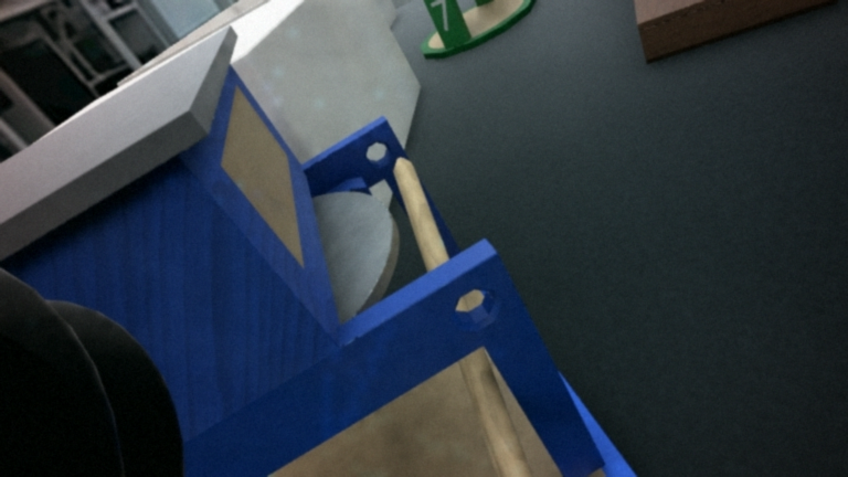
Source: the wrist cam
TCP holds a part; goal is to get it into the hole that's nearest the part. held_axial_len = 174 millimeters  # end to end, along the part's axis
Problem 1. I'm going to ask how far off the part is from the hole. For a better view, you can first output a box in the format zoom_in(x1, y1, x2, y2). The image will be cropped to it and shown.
zoom_in(330, 110, 450, 230)
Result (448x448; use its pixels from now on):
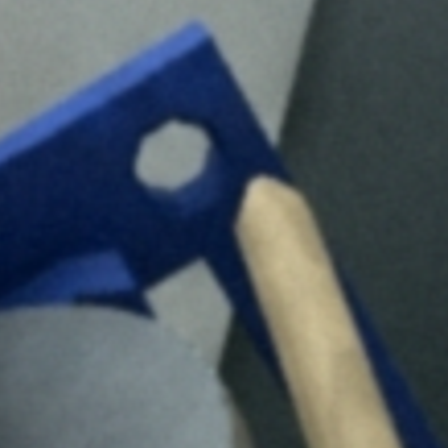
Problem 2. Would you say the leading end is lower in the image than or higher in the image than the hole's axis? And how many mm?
2.0 mm higher
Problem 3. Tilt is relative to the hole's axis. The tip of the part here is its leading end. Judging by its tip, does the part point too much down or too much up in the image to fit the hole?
up
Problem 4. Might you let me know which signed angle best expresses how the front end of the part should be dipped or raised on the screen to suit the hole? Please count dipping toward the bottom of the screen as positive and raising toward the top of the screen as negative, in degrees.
+17°
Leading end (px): [262, 188]
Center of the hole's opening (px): [179, 165]
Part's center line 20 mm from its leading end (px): [303, 304]
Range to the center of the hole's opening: 23.0 cm
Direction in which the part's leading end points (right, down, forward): [-0.25, -0.69, 0.68]
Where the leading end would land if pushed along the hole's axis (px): [230, 144]
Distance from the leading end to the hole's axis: 6.6 mm
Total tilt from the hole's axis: 17 degrees
